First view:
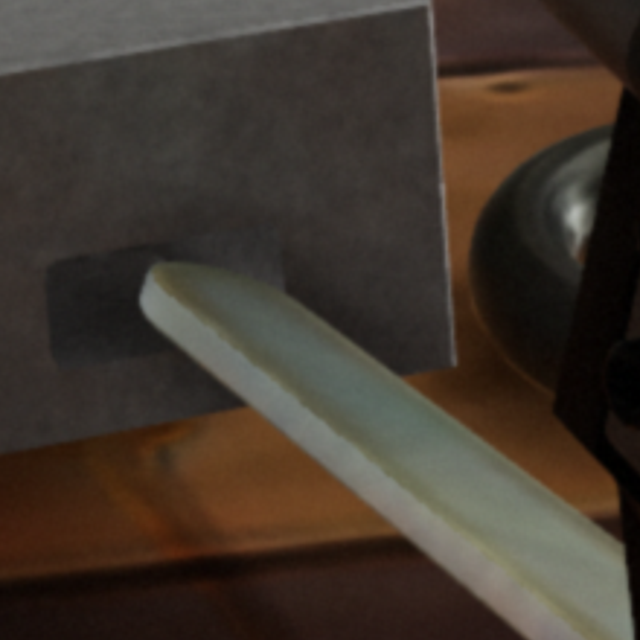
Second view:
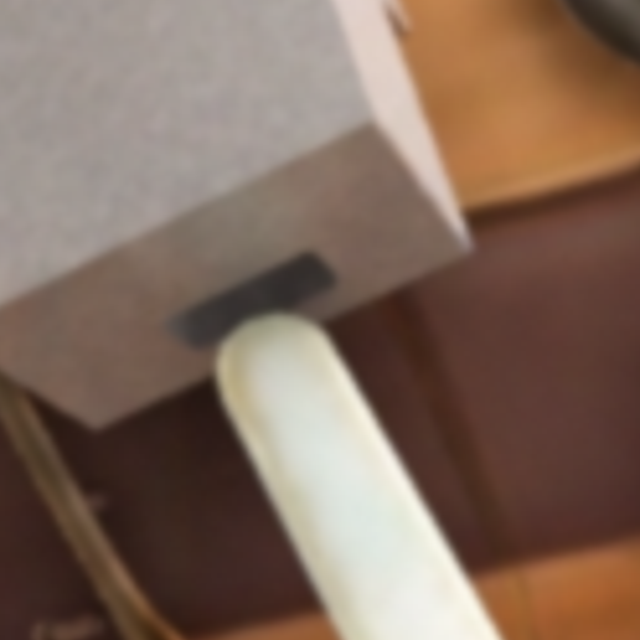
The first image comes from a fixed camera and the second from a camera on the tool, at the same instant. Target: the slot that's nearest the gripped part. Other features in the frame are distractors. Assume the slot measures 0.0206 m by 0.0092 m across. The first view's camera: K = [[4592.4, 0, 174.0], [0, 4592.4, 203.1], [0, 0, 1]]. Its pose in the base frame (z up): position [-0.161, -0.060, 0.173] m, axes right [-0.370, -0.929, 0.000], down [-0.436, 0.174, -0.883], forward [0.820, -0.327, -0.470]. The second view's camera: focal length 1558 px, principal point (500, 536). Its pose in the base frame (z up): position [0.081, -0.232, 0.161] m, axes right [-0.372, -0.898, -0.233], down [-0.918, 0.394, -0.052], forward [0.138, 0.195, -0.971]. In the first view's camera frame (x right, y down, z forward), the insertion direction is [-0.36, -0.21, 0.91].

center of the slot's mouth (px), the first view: (166, 296)
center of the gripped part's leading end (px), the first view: (183, 279)
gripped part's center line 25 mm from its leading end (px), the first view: (344, 406)
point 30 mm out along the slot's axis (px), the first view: (308, 386)
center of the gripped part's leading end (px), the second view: (251, 324)
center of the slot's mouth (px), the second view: (251, 302)
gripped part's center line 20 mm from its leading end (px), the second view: (330, 469)
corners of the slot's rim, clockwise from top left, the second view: (157, 323), (312, 248), (344, 282), (195, 353)
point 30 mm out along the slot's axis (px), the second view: (317, 523)
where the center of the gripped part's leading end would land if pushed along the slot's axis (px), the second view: (242, 294)
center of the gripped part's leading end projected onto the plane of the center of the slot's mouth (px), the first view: (164, 268)

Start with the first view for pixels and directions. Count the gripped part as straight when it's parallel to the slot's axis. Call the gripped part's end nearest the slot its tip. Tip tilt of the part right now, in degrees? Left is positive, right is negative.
+9°

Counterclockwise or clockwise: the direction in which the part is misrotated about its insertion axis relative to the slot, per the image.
clockwise

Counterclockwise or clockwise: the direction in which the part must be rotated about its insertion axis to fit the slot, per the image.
counterclockwise

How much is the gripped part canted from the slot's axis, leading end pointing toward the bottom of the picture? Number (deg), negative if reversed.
-11

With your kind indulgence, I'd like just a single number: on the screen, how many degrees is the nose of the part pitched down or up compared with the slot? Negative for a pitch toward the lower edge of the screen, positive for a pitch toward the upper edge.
+11°

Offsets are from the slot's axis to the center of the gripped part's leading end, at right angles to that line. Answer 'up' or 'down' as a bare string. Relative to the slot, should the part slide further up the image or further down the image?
down

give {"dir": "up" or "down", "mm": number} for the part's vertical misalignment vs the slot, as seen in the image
{"dir": "up", "mm": 2}
